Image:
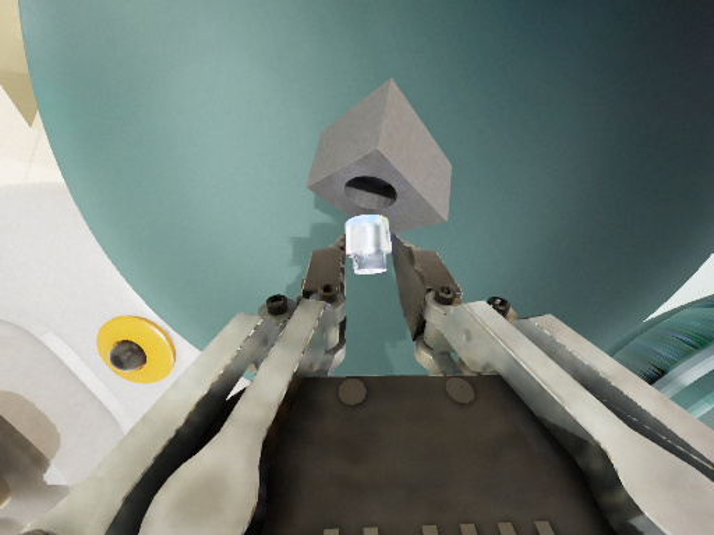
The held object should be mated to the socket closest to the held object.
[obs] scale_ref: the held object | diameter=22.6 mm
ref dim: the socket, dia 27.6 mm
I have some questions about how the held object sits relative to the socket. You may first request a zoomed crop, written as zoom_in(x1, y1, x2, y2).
zoom_in(300, 120, 470, 290)
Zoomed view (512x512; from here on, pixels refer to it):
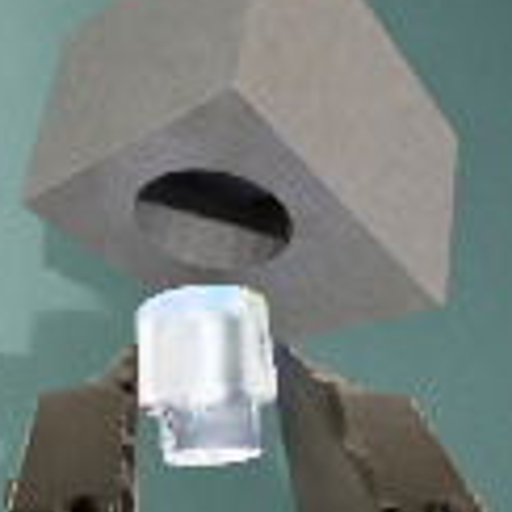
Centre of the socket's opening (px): (211, 224)
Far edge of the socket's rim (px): (203, 267)
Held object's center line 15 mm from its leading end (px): (207, 390)
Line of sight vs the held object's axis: 68 deg
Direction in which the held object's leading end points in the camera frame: [-0.07, -0.98, 0.19]
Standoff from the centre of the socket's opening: 14 mm
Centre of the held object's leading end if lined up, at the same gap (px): (197, 296)
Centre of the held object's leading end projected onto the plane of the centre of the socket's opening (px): (213, 235)
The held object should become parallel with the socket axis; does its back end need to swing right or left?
Left
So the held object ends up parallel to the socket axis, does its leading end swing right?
Yes
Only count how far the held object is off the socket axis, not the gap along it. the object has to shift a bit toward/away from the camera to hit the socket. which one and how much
toward, 3 mm
